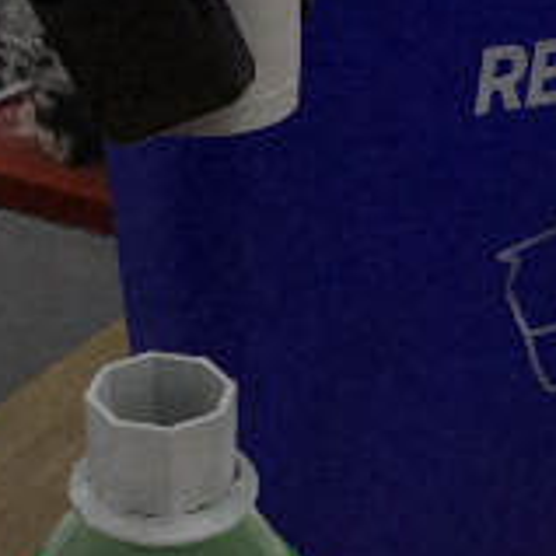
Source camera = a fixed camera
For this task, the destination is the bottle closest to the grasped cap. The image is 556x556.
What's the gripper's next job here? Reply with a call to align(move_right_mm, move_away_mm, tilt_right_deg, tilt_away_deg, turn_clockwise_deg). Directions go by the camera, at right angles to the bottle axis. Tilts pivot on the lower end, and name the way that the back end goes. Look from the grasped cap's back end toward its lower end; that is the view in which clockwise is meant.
align(-5.6, 0.8, 0, 0, 0)
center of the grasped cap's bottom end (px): x=192, y=99
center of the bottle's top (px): x=160, y=390
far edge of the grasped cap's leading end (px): x=191, y=64
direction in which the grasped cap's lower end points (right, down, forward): [-0.02, 0.82, 0.57]
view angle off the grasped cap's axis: 70.4°
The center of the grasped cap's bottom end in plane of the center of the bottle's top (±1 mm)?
no
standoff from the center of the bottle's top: 49.2 mm
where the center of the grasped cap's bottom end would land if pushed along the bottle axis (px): x=195, y=392
